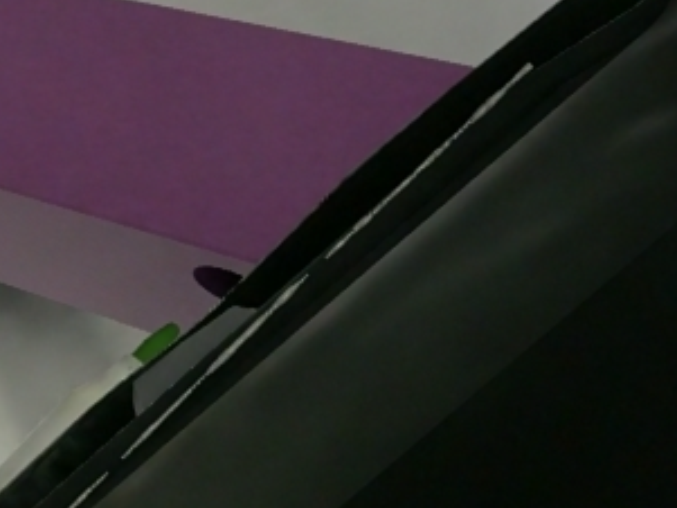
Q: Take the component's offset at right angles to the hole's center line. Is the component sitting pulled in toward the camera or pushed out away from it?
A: Pushed out away from the camera, 4 mm.

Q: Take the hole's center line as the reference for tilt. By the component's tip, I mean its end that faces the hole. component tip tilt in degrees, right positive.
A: 16.6

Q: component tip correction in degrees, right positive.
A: -16.6

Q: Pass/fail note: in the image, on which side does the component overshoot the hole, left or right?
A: Left

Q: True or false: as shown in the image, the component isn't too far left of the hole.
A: False
